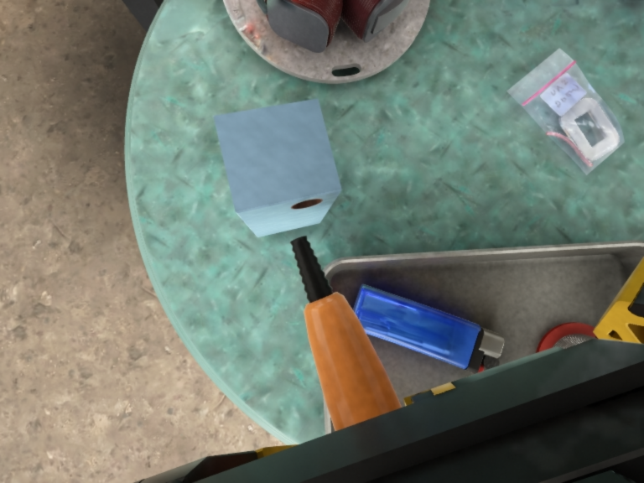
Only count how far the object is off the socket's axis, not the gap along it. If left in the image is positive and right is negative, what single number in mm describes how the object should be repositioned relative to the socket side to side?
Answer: -6 mm

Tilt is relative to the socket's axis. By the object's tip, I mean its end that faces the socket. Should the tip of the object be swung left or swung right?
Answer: It should be swung right.

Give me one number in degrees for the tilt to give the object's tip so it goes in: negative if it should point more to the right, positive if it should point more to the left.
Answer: -8°

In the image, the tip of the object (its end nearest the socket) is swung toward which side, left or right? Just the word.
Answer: left

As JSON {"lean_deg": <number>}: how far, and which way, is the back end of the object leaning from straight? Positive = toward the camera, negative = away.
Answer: {"lean_deg": 5}
